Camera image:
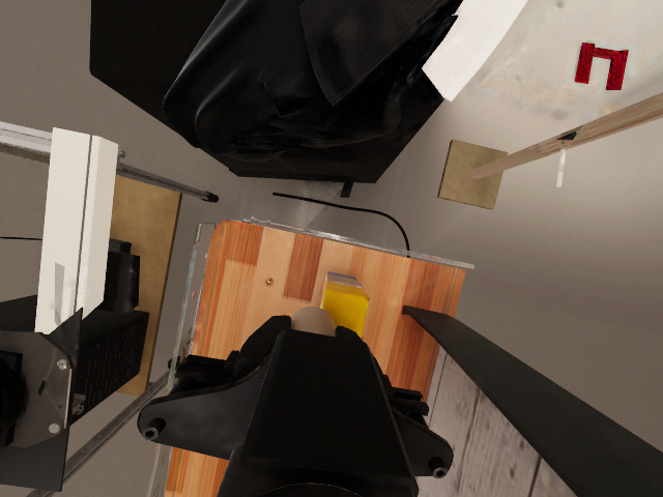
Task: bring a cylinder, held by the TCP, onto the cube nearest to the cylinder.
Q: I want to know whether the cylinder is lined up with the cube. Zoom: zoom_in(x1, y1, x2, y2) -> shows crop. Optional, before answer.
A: zoom_in(200, 240, 390, 430)
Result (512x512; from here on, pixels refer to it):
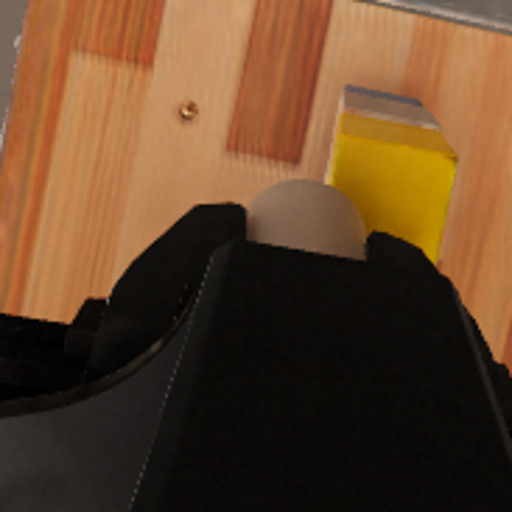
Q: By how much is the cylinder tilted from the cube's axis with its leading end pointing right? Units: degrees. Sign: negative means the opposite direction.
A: 1
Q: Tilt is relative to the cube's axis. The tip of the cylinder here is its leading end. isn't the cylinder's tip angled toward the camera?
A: yes
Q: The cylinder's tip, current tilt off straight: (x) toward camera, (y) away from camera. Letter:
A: x
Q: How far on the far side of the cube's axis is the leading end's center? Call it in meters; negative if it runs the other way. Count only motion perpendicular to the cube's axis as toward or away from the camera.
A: 0.0033
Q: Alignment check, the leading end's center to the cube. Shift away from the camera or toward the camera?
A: Toward
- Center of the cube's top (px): (389, 202)
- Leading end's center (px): (301, 236)
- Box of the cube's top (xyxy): [318, 134, 460, 268]
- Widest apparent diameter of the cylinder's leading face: 128 px
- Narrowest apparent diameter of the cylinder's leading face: 115 px
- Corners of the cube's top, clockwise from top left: (340, 134), (460, 156), (437, 268), (318, 247)
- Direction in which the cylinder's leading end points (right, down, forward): [-0.03, -0.22, 0.97]
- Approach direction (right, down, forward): [-0.03, -0.06, 1.00]
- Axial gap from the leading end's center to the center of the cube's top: 0.0097 m
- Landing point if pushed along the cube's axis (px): (303, 221)
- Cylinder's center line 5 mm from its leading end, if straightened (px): (300, 245)
